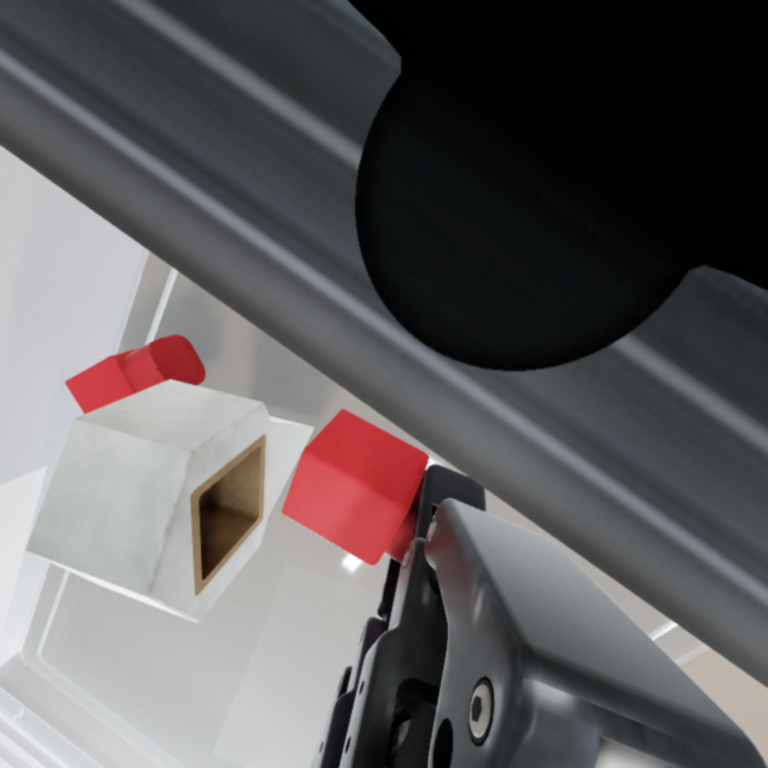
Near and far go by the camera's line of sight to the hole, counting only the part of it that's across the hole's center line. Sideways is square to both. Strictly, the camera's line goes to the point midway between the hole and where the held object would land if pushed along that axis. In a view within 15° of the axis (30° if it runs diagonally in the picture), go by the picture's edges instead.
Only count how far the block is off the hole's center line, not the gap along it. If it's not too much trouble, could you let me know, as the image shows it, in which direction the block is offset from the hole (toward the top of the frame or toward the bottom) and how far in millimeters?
Toward the top of the frame, 24.9 mm
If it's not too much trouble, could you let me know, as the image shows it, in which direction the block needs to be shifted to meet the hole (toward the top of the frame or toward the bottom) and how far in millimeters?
Toward the bottom of the frame, 24.9 mm
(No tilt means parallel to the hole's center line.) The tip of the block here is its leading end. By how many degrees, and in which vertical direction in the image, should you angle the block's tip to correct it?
13° down
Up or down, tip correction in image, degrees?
Down 13°
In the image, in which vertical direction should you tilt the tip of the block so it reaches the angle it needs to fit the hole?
Down
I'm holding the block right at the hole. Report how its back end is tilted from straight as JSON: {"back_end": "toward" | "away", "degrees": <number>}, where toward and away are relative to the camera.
{"back_end": "away", "degrees": 9}
